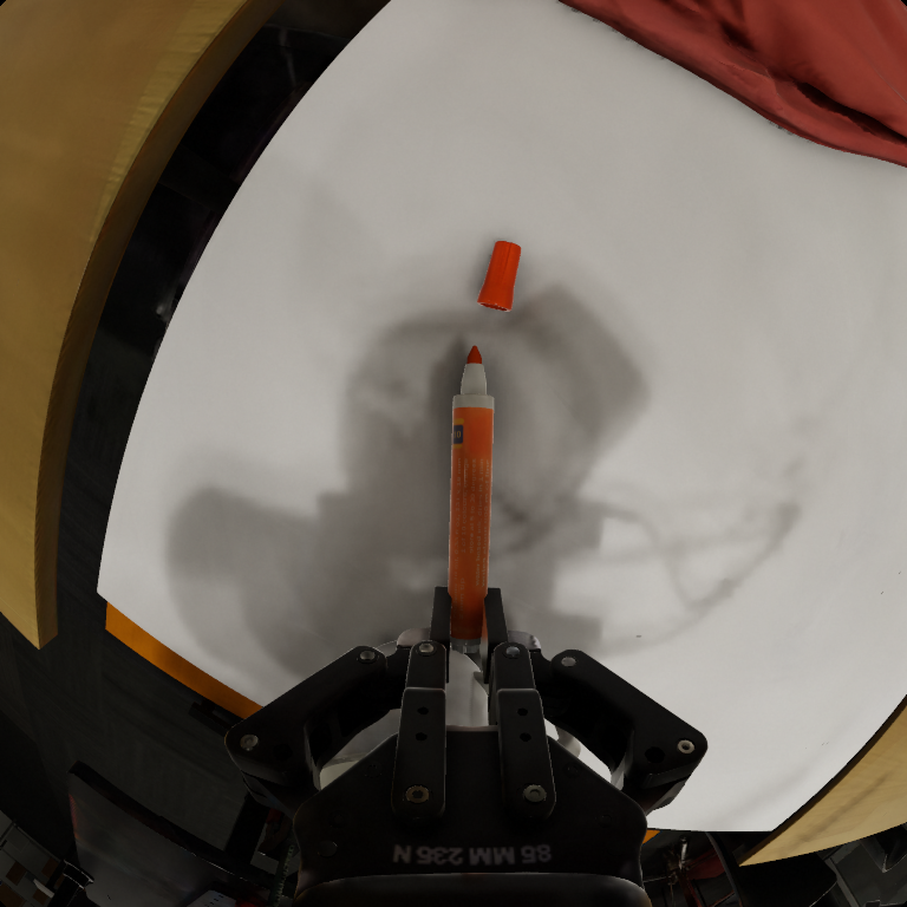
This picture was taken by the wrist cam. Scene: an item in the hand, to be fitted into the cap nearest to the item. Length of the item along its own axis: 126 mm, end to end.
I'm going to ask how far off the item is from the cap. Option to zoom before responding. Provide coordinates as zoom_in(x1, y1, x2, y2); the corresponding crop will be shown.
zoom_in(420, 290, 580, 450)
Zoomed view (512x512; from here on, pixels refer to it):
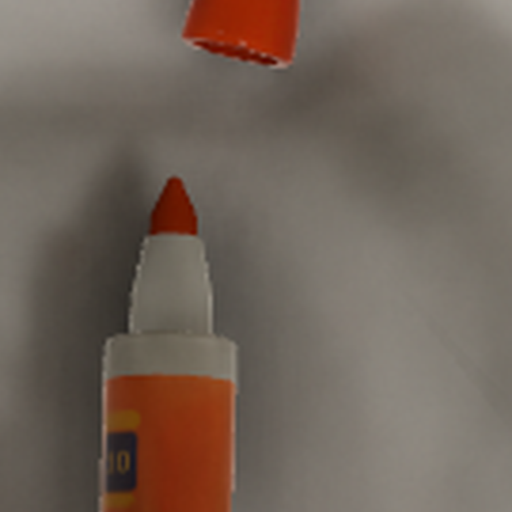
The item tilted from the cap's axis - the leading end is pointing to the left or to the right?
left
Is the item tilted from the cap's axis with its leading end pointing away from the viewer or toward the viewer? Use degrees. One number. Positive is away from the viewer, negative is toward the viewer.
15
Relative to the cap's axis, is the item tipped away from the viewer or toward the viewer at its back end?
toward
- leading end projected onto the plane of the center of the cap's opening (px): (205, 43)
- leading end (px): (174, 175)
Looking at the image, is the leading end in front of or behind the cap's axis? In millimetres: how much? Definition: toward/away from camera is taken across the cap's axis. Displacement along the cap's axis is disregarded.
Hard to tell from this view: probably between 11.0 mm in front and 6.0 mm behind. I'd look again from closer, or from another side.
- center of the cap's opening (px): (236, 52)
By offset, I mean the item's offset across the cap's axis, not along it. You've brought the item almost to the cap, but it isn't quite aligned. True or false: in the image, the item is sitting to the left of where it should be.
True
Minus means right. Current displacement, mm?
4.0 mm
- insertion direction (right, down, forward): [0.23, -0.95, -0.22]
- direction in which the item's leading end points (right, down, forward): [0.03, -1.00, 0.04]
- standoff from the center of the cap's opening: 17.6 mm
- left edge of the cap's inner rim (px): (193, 42)
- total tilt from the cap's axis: 19 degrees
